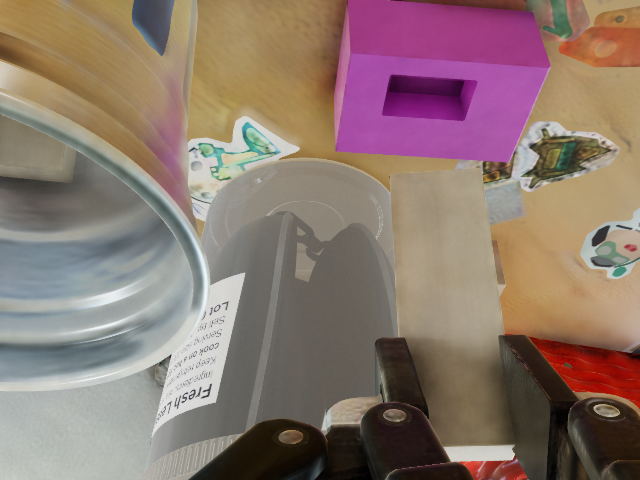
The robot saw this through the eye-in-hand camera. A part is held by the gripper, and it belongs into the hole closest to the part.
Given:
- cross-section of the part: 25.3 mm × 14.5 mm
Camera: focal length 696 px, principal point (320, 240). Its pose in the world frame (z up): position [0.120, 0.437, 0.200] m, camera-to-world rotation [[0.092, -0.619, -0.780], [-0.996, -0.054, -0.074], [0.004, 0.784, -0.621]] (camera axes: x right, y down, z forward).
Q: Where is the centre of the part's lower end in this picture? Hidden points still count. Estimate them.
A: (434, 185)
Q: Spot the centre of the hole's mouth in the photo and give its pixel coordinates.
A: (428, 98)
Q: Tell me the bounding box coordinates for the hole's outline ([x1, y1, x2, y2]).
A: [381, 74, 478, 121]
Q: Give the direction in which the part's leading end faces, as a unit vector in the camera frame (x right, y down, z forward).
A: [0.01, -0.86, 0.52]
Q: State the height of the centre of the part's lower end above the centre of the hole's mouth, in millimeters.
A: 35.3
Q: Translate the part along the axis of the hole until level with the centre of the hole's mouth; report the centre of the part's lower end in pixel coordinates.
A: (422, 103)
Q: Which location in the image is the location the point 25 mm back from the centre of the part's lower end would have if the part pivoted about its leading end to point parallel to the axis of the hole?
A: (444, 254)
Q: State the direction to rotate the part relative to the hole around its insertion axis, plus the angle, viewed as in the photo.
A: clockwise, 12°
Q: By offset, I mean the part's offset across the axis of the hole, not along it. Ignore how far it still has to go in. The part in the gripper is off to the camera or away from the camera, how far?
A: Away from the camera, 1.5 mm.
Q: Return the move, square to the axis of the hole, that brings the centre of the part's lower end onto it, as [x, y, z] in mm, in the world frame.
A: [2.1, -1.4, 0.0]
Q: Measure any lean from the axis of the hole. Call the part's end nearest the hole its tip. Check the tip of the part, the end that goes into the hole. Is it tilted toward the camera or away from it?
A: Toward the camera
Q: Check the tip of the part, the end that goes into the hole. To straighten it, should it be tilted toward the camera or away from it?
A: Away from it
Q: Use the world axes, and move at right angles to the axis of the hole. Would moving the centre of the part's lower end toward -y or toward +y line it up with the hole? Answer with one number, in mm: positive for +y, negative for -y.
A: -1.4
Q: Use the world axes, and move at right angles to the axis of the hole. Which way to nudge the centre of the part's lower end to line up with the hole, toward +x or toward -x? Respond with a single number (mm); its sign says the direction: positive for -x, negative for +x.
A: -2.1
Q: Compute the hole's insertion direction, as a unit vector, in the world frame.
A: [0.00, 0.00, -1.00]
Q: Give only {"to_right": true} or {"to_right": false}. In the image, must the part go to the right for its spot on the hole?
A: {"to_right": true}
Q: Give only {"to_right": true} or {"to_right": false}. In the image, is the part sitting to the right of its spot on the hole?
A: {"to_right": false}
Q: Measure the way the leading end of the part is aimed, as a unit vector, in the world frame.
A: [0.13, 0.00, -0.99]
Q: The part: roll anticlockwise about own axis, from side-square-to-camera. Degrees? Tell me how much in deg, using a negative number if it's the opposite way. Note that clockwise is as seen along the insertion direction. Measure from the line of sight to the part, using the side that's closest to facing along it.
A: -4
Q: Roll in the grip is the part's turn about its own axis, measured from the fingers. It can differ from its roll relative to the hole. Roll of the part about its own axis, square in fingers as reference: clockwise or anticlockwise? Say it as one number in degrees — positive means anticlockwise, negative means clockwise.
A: 7
